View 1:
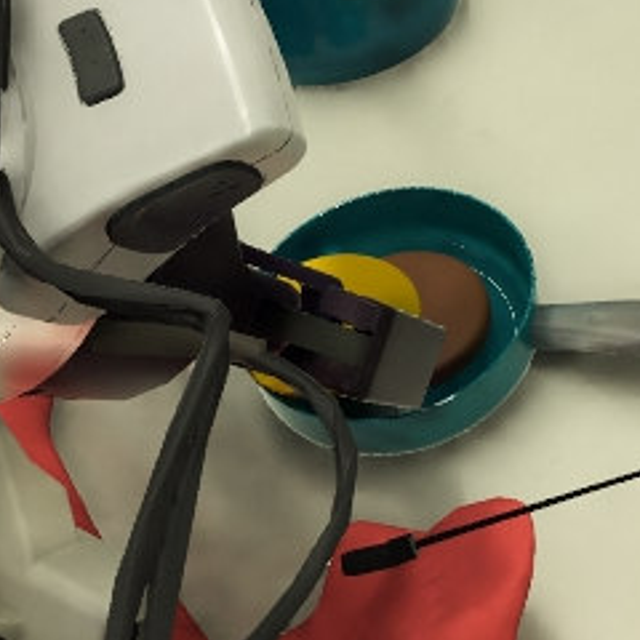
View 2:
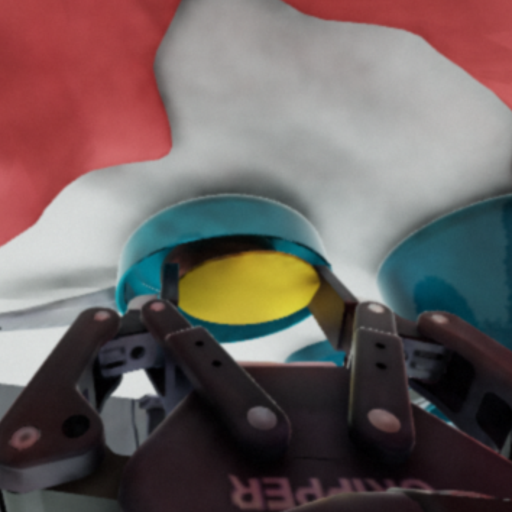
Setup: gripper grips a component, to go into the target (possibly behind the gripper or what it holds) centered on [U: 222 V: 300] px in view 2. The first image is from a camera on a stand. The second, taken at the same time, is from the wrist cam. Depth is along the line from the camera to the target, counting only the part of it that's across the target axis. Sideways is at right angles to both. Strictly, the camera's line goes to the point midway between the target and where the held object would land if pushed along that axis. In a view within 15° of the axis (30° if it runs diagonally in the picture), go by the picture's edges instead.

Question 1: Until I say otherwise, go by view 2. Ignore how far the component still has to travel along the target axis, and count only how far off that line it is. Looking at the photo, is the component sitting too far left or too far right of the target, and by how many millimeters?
Too far right, 11.4 mm
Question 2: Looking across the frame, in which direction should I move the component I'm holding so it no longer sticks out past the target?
To the left.
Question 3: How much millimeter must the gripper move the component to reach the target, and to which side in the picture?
11.4 mm to the left
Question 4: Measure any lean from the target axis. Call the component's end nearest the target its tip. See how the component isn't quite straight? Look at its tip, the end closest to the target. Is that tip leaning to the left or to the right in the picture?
Right
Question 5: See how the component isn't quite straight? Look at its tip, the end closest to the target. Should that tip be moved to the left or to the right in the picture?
Left
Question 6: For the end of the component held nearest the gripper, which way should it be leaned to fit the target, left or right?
right
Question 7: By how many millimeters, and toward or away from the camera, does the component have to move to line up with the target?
22.4 mm away from the camera.
